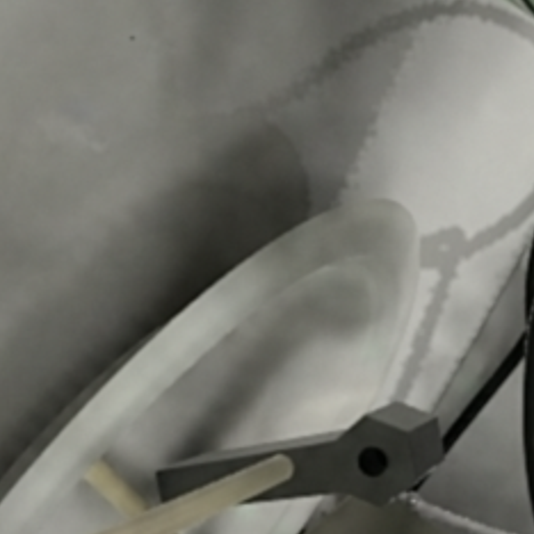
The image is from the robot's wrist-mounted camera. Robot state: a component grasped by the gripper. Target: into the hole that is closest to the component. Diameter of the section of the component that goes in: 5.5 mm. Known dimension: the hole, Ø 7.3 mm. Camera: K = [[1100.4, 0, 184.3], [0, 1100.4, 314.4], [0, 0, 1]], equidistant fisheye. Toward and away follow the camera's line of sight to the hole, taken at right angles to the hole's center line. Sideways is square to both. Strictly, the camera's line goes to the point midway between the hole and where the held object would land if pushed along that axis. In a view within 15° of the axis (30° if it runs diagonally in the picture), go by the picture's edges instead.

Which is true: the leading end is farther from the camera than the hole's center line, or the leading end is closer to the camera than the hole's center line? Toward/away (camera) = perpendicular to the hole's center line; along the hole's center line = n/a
farther
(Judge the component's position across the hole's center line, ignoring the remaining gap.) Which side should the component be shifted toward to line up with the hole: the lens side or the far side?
the lens side
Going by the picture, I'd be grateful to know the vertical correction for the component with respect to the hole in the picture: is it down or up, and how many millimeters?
Down, 8 mm
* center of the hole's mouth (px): (372, 461)
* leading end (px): (282, 467)
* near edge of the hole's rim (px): (385, 455)
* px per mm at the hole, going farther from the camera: 4.0
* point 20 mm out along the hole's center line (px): (345, 476)
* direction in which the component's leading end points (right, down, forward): [0.46, -0.05, 0.89]
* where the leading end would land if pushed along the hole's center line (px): (326, 447)
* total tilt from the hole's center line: 1°
